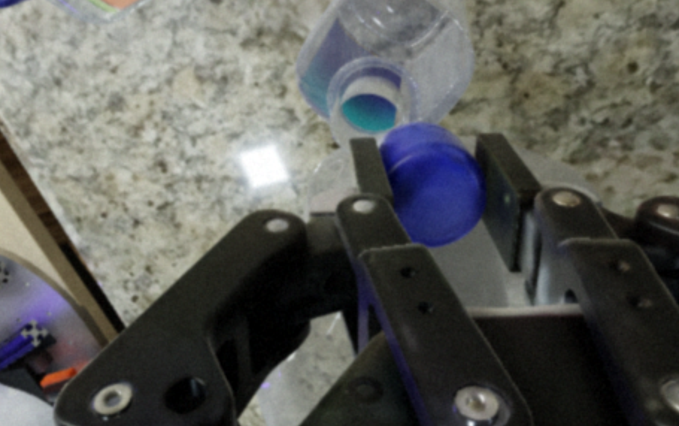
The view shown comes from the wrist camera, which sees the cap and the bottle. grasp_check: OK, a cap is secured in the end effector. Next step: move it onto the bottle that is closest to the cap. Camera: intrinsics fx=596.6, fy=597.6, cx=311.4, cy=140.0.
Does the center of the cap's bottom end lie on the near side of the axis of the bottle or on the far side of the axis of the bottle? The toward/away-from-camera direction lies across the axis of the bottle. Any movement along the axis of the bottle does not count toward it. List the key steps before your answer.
Leading end at (417, 171), bottle at (368, 125)
Gap along the axis ≈ 14.6 mm
Pushed straight on, it lands at (419, 148)
Its miss has a component of 16.1 px to the far side
Scale that way ≈ 2.8 px/mm
Offset = 16.1 / 2.8 = 5.8 mm
Answer: far side
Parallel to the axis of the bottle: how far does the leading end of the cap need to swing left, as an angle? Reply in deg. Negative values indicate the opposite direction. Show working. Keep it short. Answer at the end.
Leading end at (417, 171)
20 mm back along its center line: (431, 195)
If it were straight, that would be at (415, 207)
The difference has a component of 13.5 px right
At about 3.79 px/mm, that's 13.5 / 3.79 = 3.6 mm
Its back end leans asin(3.6 / 20) = 10° that way, so its leading end points left
Answer: -10
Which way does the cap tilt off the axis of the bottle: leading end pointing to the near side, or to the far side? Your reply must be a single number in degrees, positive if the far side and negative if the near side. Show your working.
Leading end at (417, 171)
20 mm back along its center line: (431, 195)
If it were straight, that would be at (415, 207)
The difference has a component of 13.1 px to the near side
At about 3.17 px/mm, that's 13.1 / 3.17 = 4.1 mm
Its back end leans asin(4.1 / 20) = 12° that way, so its leading end points to the far side
Answer: 12
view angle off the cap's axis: 21°
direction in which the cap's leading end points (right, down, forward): [-0.01, -0.27, 0.96]
